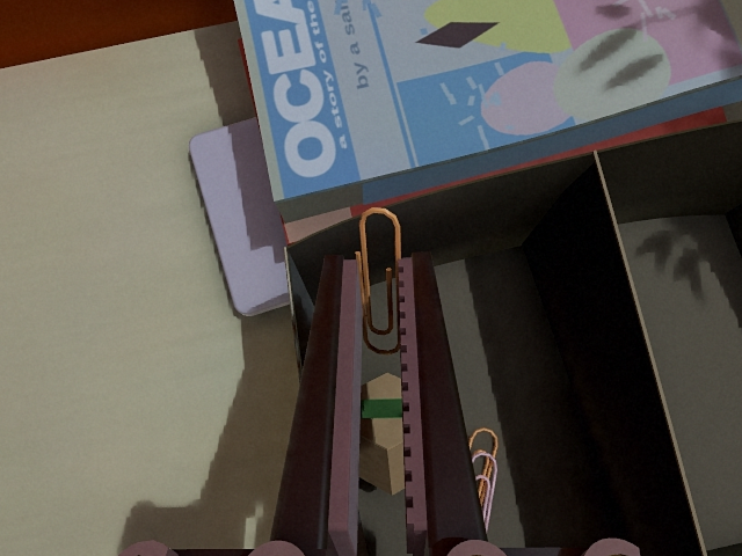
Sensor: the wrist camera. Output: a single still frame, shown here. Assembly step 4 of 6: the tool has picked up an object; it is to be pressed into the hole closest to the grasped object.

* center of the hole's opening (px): [387, 408]
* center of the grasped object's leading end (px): [383, 353]
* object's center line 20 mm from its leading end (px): [380, 301]
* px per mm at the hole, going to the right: 3.4
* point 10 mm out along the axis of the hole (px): [385, 389]
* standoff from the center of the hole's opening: 22 mm
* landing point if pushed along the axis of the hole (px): [387, 399]
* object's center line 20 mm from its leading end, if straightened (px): [378, 302]
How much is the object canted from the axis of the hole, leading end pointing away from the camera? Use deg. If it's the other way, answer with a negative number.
-1.1
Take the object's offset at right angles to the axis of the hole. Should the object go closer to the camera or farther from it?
Closer
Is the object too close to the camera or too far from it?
Too far
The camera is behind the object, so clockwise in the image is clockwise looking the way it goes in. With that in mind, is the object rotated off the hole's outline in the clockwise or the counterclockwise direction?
It's rotated off in the clockwise direction.
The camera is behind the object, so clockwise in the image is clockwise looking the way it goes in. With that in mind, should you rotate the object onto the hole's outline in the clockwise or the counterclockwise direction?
Rotate it in the counterclockwise direction.
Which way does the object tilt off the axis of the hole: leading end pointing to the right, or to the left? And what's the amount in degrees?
1.3° left
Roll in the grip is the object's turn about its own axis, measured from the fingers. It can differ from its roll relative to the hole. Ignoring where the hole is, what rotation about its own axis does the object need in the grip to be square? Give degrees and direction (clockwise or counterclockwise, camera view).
11.6° counterclockwise
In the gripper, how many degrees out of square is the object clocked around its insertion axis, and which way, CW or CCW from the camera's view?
11.6° CW
